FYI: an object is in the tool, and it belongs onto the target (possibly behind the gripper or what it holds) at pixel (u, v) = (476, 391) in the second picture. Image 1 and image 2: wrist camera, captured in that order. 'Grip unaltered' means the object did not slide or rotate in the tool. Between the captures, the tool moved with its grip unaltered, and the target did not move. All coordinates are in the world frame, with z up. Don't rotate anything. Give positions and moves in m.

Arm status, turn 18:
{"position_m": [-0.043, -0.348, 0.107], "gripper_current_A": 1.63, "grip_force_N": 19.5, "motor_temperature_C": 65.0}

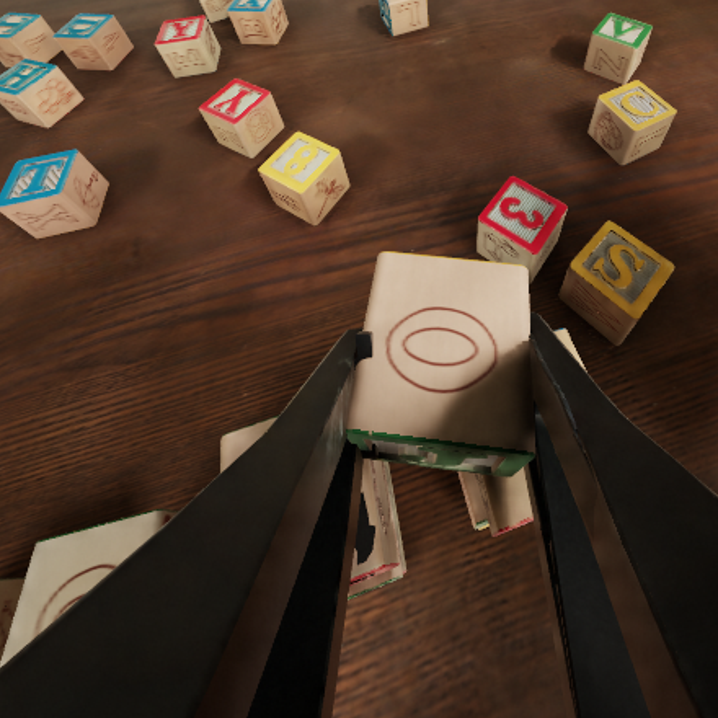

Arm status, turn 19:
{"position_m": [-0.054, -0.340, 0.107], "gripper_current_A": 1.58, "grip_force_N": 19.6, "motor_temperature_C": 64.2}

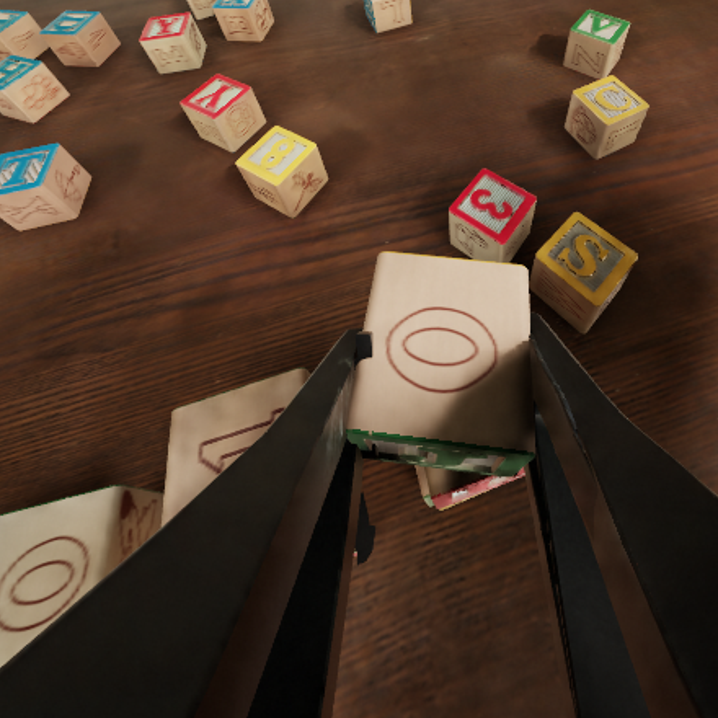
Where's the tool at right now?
[-0.054, -0.340, 0.107]
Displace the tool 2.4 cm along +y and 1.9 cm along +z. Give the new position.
[-0.054, -0.316, 0.126]
